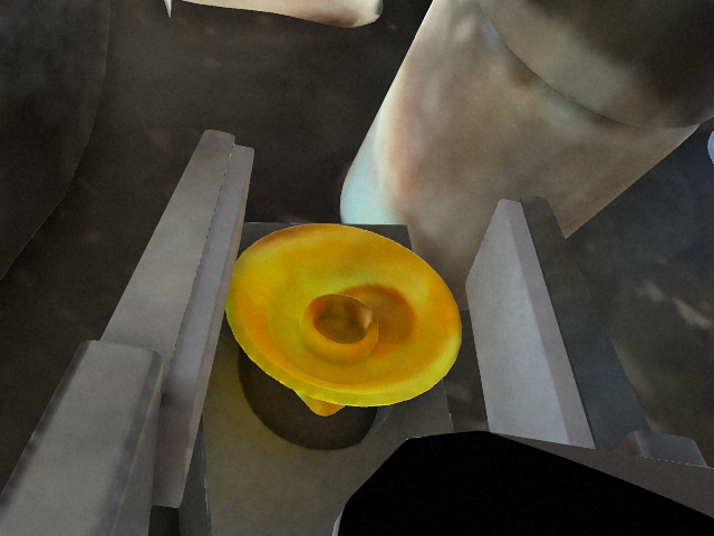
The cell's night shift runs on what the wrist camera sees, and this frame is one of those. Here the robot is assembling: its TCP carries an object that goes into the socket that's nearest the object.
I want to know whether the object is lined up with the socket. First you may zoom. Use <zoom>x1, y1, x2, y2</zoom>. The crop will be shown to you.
<zoom>140, 176, 500, 536</zoom>
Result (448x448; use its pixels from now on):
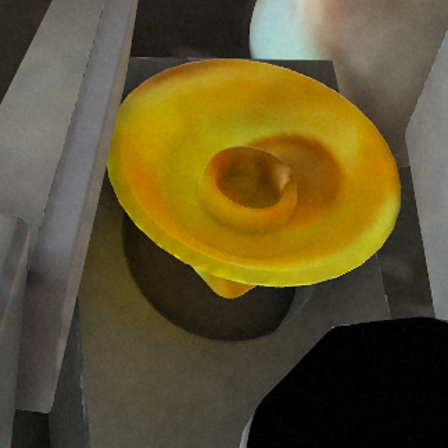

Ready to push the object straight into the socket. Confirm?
Not yet. Swing the object's back end 5 degrees right and 18 degrees down in the image, pivoting on its lower end. Shift the object 3 mm up in the image. Then push it straight in.
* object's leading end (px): (231, 242)
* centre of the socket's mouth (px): (225, 236)
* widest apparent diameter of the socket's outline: 209 px
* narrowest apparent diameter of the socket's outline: 189 px
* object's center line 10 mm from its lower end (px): (246, 194)
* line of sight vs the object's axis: 40 degrees
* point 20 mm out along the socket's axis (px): (271, 182)
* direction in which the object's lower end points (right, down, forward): [-0.22, 0.71, 0.67]
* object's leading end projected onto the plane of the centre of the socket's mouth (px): (222, 253)
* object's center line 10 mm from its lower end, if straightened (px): (254, 216)
